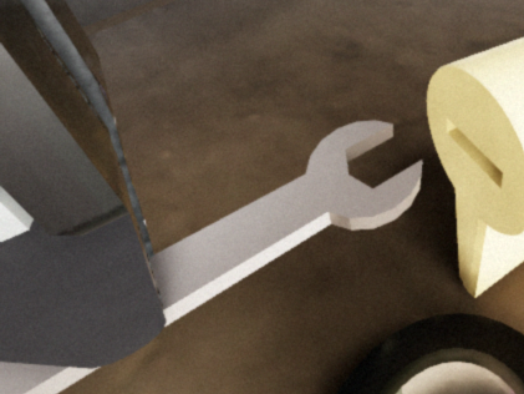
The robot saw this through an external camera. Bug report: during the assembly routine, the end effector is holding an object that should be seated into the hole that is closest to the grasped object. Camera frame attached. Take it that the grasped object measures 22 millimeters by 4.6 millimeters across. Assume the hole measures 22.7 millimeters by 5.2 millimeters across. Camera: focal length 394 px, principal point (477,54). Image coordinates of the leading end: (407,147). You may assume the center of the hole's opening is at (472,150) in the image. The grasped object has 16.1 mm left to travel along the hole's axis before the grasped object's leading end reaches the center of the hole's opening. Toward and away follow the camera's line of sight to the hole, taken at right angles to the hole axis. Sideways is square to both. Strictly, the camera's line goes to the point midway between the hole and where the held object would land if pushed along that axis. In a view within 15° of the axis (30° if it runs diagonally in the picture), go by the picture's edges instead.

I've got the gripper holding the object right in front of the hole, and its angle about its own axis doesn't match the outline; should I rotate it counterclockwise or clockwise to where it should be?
Rotate it 11° counterclockwise.
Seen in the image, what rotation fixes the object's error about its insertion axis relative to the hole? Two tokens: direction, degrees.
anticlockwise 11
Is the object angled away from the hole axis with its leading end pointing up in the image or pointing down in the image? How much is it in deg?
5° up
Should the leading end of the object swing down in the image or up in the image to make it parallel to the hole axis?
Down
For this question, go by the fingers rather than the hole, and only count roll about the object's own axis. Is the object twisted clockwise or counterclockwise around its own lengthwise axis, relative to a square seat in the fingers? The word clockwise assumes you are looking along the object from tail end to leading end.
Clockwise
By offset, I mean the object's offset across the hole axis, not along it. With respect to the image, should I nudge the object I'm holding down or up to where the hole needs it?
down
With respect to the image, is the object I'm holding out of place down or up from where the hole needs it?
up
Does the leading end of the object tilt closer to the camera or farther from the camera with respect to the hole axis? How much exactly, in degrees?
1° farther
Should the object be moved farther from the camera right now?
Yes
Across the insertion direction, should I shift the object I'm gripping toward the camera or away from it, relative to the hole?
I should shift it away from the camera.
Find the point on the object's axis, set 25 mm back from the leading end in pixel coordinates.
(288,215)
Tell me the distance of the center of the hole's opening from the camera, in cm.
9.9 cm
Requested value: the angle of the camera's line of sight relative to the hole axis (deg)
64
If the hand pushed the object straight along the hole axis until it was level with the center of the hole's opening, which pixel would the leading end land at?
(467,119)
